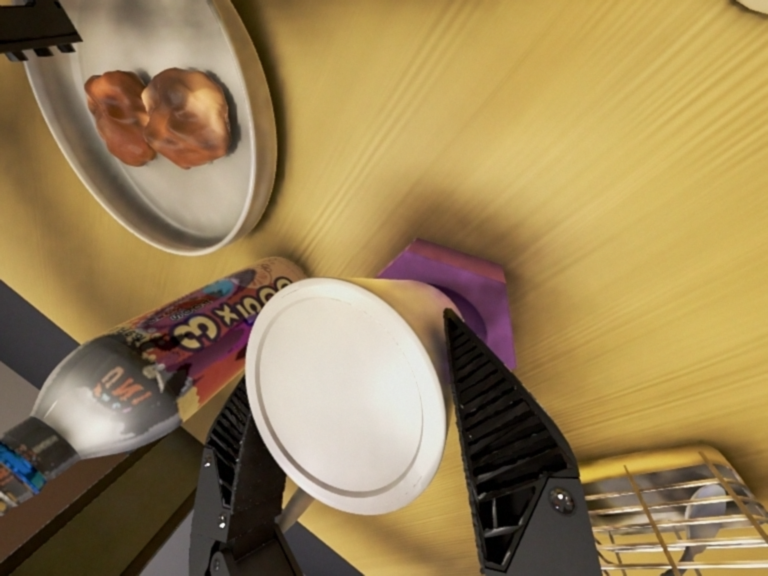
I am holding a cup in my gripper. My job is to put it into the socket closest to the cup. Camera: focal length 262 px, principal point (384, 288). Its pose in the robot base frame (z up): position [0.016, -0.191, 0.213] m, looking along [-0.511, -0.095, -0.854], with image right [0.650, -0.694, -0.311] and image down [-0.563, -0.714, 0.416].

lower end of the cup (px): (409, 336)
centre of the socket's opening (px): (428, 333)
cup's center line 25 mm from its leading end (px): (396, 346)
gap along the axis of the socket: 13.3 mm
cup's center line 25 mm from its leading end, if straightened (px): (400, 360)
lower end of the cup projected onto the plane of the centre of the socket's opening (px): (414, 325)

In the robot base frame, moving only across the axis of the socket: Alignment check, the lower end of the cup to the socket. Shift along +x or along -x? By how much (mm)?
3.8 mm +x

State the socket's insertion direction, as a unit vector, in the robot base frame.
[0.00, 0.00, -1.00]

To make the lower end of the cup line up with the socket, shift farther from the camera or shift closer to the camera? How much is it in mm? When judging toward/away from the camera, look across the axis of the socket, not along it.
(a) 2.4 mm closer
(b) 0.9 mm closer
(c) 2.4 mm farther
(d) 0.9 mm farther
c

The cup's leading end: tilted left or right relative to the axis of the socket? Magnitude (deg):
11° right

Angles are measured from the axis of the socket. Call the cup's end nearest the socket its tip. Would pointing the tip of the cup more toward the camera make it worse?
No

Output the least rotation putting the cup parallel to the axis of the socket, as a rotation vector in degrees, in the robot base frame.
[18, -9, 0]
